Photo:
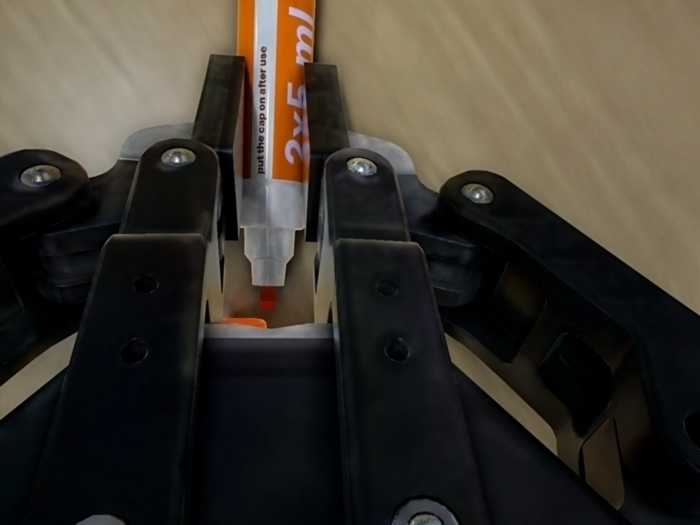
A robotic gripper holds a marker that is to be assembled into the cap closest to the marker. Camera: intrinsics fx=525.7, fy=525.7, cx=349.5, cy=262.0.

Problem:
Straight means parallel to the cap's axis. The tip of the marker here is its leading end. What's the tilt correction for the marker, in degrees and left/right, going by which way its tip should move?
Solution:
3° right

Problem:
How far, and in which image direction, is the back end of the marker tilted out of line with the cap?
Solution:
3° to the right

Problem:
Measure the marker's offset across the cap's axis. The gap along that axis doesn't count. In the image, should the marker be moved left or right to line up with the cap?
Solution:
Left

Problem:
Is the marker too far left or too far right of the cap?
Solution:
right
